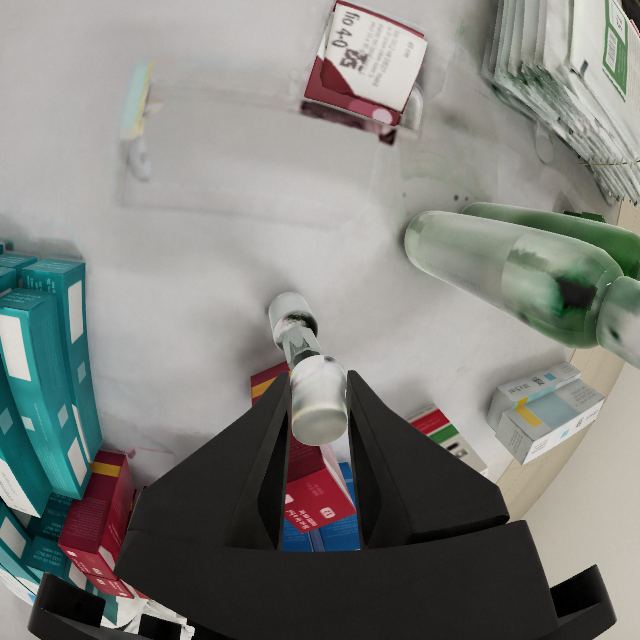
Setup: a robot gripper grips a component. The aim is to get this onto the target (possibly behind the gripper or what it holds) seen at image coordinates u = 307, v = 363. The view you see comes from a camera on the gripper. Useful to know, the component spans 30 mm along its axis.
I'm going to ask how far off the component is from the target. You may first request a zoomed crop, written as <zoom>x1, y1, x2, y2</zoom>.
<zoom>220, 320, 360, 460</zoom>
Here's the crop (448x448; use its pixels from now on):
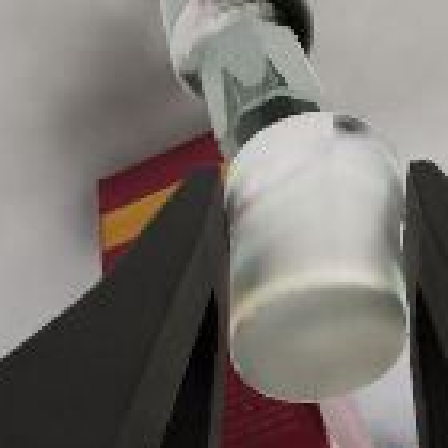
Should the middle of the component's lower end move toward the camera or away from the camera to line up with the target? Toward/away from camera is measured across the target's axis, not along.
away
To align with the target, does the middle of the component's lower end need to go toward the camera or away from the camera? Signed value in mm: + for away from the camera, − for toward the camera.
3.2
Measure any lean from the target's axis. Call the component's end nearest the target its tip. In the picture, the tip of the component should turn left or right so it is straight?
left
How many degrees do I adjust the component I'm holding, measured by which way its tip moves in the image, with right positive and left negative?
-11°
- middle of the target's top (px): (280, 140)
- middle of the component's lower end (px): (312, 181)
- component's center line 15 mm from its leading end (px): (315, 256)
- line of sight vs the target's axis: 32°
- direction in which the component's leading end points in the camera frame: [-0.03, -0.40, 0.92]
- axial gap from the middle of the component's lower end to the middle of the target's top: 16.8 mm
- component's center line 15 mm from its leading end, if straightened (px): (341, 252)
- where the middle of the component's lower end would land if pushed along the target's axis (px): (285, 117)
